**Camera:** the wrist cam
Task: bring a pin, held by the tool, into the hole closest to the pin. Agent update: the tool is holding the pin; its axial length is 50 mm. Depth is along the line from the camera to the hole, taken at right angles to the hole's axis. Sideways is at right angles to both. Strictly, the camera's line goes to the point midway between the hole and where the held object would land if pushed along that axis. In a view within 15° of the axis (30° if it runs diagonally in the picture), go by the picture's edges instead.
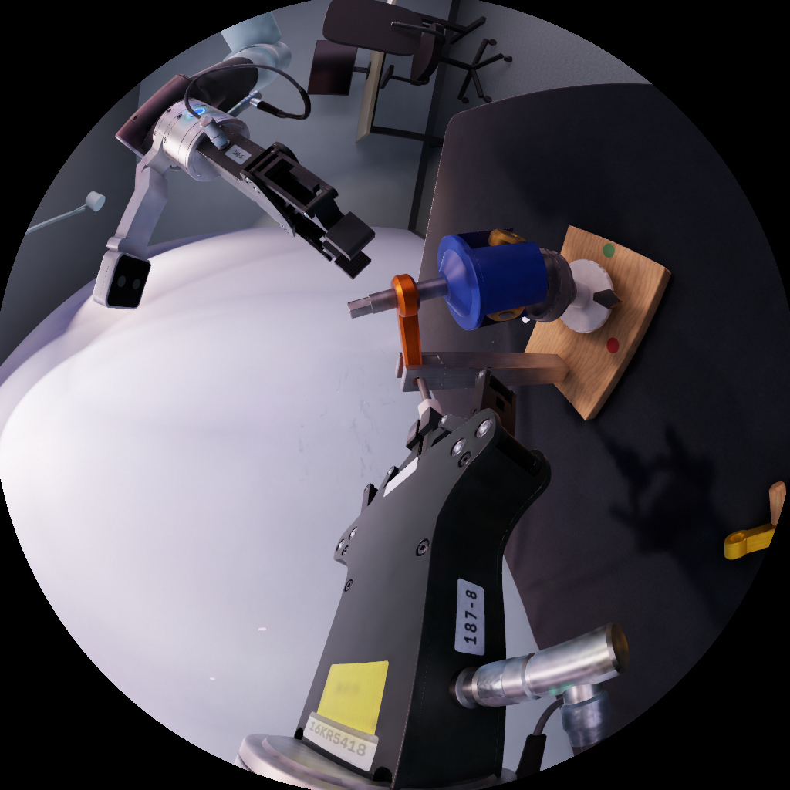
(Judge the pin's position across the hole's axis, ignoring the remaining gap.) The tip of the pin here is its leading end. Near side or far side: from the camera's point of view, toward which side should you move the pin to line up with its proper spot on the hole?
Far side
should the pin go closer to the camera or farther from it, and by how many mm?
farther from the camera, 2.9 mm
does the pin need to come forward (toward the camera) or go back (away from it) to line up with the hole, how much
back, 2.9 mm
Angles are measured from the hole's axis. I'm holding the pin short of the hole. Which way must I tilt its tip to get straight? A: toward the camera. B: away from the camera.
A
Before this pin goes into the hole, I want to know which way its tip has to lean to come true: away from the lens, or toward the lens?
Toward the lens
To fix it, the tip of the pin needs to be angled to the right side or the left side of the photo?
It needs to be angled to the left side.
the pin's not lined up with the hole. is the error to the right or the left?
to the right
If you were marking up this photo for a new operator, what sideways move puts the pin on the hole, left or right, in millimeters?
Left, 2.5 mm
